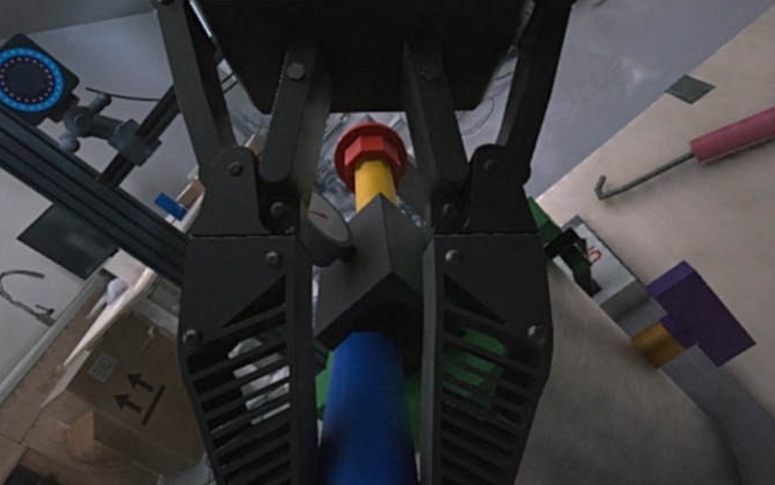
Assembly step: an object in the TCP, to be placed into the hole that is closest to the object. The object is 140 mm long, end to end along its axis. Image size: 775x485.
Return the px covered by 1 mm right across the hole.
2.9
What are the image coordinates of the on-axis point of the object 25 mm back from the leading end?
(367, 402)
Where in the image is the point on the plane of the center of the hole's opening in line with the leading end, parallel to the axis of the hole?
(366, 346)
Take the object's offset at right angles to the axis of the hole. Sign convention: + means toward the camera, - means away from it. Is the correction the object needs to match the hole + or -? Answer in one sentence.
The correction is +.
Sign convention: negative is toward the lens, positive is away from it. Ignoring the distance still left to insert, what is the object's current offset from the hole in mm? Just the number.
3.9
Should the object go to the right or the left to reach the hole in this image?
The right
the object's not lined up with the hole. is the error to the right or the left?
to the left
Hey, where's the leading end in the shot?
(367, 361)
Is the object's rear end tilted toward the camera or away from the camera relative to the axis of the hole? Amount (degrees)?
16° toward
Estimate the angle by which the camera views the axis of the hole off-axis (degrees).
41
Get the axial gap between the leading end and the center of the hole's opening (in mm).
7.1
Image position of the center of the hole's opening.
(390, 336)
